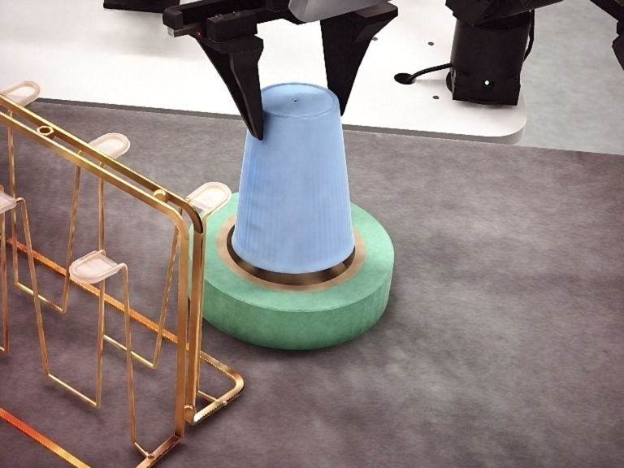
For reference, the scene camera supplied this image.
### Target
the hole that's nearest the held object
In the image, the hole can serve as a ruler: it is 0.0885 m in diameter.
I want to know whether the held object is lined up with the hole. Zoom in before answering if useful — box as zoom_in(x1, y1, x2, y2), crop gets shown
zoom_in(140, 70, 470, 400)
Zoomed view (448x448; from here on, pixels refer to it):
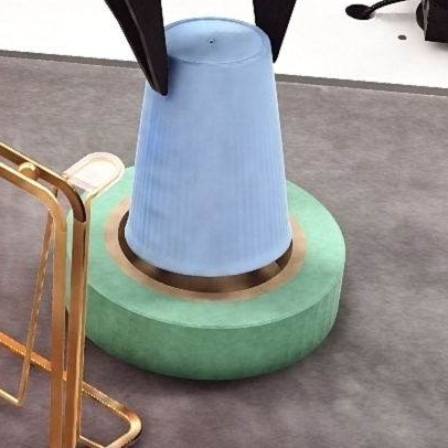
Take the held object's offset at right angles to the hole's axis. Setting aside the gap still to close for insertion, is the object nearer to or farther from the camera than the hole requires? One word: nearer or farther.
nearer
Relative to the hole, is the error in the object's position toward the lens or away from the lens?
Toward the lens
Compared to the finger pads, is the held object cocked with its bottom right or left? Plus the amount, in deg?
left, 1°
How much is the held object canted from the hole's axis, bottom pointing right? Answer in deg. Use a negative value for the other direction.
4
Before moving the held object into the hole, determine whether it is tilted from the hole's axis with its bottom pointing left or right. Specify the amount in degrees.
right, 4°
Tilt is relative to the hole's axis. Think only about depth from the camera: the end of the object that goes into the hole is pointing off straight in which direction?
Toward the camera
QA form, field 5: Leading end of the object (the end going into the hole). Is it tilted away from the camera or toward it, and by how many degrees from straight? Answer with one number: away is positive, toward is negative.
-6°
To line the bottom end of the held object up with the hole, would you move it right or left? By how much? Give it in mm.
left, 1.3 mm
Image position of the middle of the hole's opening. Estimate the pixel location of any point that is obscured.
(205, 238)
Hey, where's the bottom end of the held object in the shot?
(208, 233)
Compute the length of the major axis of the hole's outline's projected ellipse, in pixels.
176 px
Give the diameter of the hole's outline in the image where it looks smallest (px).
105 px
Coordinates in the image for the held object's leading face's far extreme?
(213, 193)
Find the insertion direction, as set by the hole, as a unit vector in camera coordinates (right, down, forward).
[-0.09, 0.80, 0.59]
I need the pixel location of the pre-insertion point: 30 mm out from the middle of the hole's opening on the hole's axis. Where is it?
(210, 190)
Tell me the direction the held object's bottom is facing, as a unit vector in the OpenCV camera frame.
[-0.02, 0.87, 0.50]
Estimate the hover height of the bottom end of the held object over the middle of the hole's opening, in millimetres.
5.9 mm
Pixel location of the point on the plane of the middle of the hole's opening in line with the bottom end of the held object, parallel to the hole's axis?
(207, 243)
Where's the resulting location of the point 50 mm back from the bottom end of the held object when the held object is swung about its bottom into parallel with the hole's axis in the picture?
(216, 151)
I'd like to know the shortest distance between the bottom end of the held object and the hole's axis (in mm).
4.1 mm
